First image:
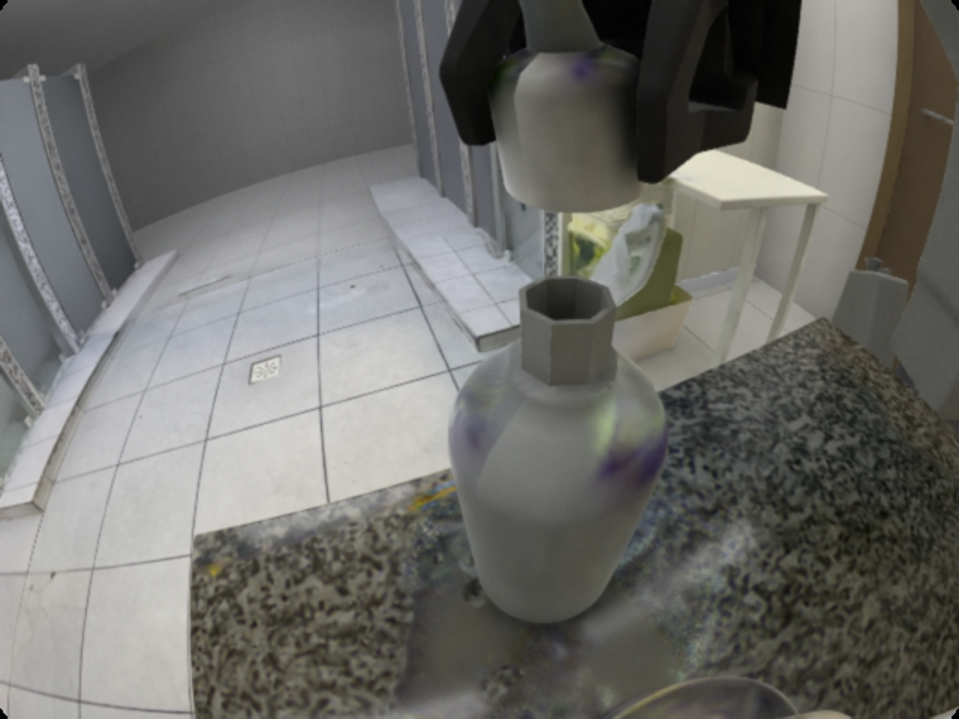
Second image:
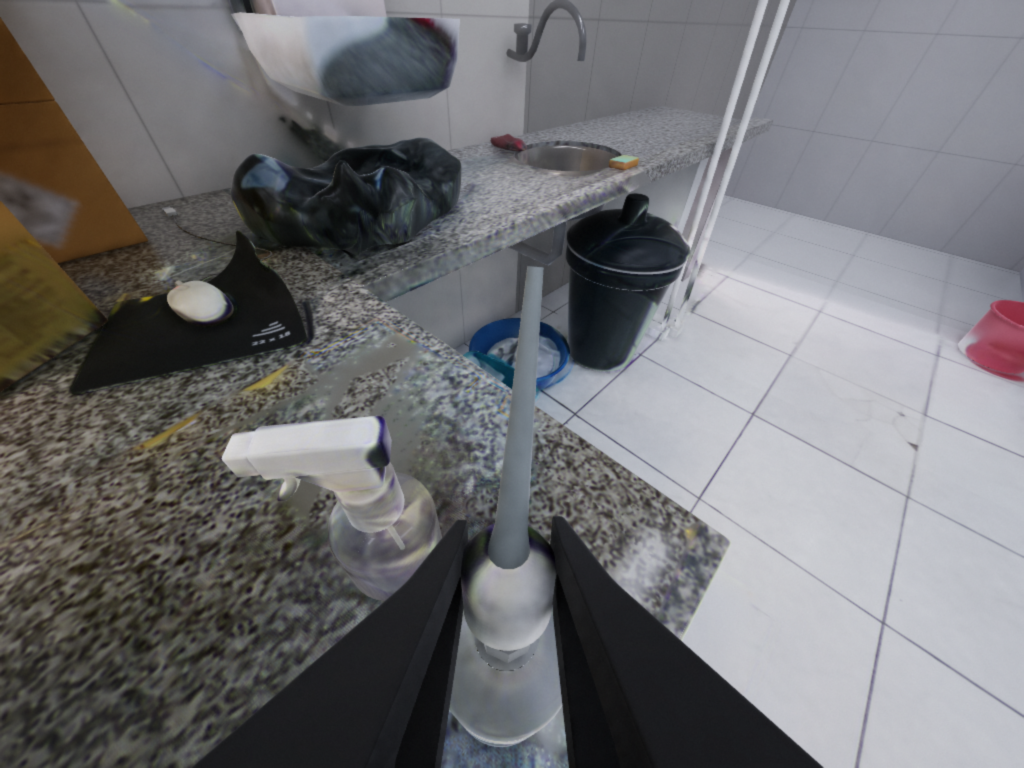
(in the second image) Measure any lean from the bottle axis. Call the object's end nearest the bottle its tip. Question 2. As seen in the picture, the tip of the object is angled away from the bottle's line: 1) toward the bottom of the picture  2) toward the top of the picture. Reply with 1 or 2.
1
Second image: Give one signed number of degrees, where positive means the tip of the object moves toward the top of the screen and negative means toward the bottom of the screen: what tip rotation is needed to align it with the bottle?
14
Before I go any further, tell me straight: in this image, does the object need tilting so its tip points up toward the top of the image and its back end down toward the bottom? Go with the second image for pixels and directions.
Yes
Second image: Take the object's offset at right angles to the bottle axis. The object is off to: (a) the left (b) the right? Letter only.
a
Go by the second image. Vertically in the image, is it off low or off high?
Low
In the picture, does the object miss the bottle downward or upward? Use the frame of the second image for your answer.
It misses downward in the picture.
